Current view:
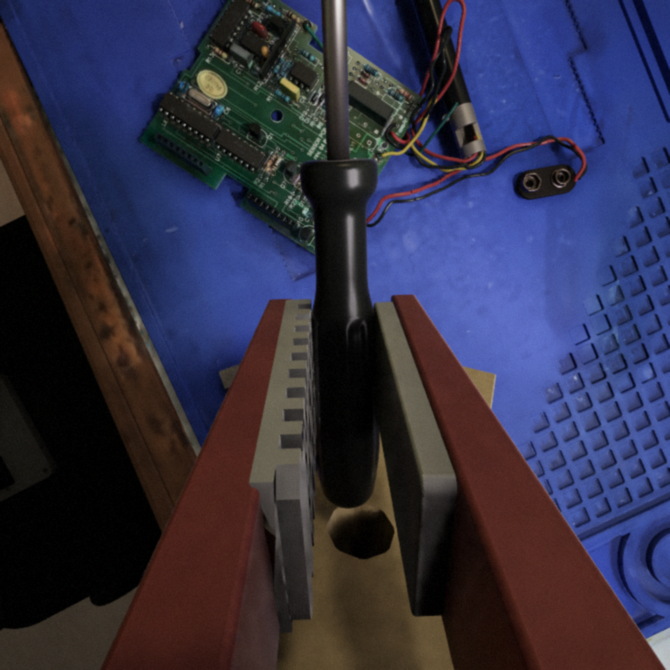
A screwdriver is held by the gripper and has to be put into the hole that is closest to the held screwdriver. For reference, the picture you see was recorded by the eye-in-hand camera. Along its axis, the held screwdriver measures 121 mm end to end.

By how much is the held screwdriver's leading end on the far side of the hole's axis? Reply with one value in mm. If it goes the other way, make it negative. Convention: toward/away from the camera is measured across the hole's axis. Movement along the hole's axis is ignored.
2
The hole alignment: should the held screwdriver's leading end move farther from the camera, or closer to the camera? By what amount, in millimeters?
2 mm closer
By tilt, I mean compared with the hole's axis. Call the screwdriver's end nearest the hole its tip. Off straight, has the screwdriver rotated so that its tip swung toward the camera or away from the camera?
Toward the camera
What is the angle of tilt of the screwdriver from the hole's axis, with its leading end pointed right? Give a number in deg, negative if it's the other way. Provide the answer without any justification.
7
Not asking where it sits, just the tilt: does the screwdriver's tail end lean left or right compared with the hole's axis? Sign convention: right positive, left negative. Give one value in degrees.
-7
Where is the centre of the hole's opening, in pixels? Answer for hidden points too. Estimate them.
(360, 528)
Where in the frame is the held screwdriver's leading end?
(348, 494)
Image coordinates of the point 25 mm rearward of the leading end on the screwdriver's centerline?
(344, 377)
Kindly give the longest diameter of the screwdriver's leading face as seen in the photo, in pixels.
50
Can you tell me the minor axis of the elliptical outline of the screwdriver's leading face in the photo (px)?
36
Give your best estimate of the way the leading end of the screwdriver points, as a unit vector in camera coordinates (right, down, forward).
[0.03, 0.92, 0.39]
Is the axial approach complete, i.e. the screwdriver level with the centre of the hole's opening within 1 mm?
no
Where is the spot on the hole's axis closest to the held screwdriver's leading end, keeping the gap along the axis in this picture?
(364, 506)
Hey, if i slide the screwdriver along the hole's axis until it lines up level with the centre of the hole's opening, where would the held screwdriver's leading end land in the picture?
(345, 517)
